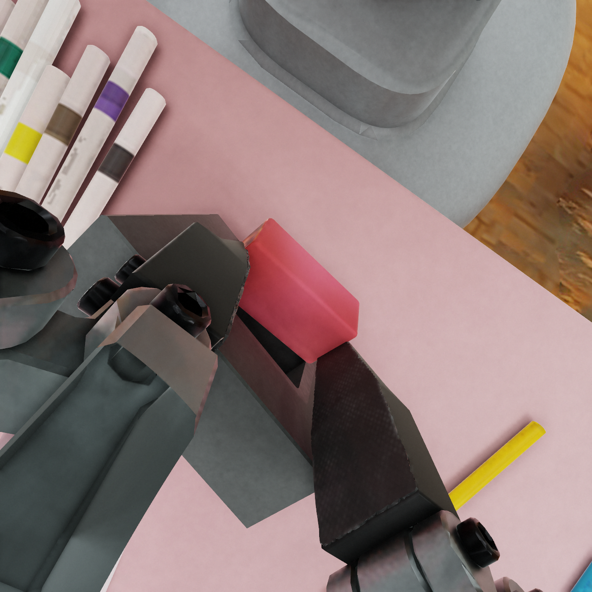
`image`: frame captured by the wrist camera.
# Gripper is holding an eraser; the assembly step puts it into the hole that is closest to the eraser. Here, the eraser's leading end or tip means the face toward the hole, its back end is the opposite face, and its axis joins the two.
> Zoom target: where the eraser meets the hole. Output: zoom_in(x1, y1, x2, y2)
zoom_in(110, 190, 380, 460)
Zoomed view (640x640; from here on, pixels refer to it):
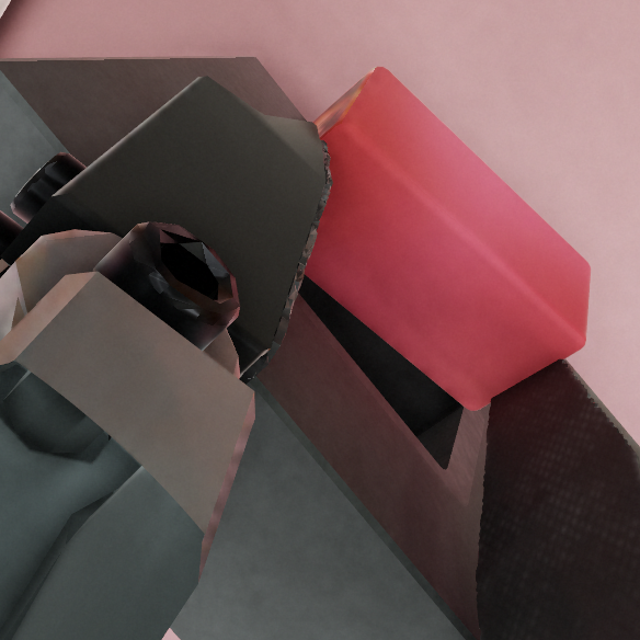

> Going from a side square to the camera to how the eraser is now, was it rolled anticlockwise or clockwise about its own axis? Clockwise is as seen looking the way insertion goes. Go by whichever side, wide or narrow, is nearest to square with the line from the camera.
anticlockwise
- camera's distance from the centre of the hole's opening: 10.6 cm
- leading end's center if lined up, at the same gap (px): [377, 286]
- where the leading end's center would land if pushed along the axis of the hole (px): [350, 303]
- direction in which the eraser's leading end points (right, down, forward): [-0.67, 0.50, 0.54]
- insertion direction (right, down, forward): [-0.77, 0.58, 0.26]
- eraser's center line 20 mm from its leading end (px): [482, 202]
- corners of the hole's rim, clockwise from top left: [209, 183], [272, 160], [465, 401], [445, 473]
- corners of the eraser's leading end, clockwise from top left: [278, 152], [489, 336], [471, 417], [230, 218]
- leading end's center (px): [374, 284]

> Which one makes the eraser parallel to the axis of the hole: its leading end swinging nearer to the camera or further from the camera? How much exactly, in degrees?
nearer, 17°
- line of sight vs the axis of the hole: 67°
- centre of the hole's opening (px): [352, 305]

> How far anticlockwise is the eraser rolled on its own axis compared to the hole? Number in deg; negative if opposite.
15
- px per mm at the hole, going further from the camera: 2.9
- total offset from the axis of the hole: 0.5 mm
